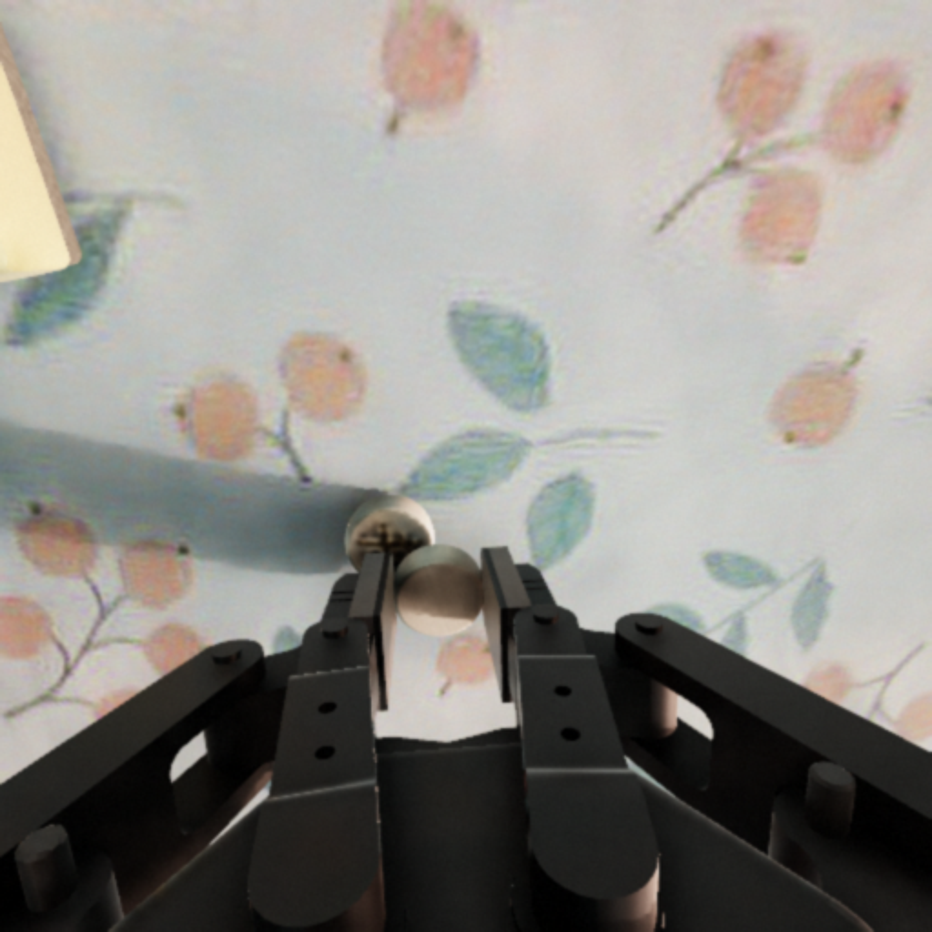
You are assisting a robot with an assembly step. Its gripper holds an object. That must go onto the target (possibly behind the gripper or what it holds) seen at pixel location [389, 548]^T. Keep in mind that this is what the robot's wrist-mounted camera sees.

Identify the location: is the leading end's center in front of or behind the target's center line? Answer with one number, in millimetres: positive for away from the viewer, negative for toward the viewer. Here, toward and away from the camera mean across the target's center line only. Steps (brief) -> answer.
Leading end at (438, 579), target at (389, 548)
Gap along the axis ≈ 2.1 mm
Pushed straight on, it lands at (437, 575)
Its miss has a component of 26.6 px away from the viewer
Scale that way ≈ 3.19 px/mm
Offset = 26.6 / 3.19 = 8.3 mm
Answer: 8.3
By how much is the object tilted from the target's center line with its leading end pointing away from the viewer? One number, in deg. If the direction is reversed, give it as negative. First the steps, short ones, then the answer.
Leading end at (438, 579)
10 mm back along its center line: (439, 601)
If it were straight, that would be at (438, 599)
The difference has a component of 2.1 px away from the viewer
At about 3.3 px/mm, that's 2.1 / 3.3 = 0.6 mm
Its rear end leans asin(0.6 / 10) = 3° that way, so its leading end points toward the viewer
Answer: -3
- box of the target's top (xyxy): [345, 508, 433, 585]
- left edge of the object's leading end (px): (394, 578)
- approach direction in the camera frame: [-0.07, -0.35, 0.93]
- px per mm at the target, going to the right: 3.7
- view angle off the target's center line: 28°
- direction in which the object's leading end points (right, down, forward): [-0.07, -0.41, 0.91]
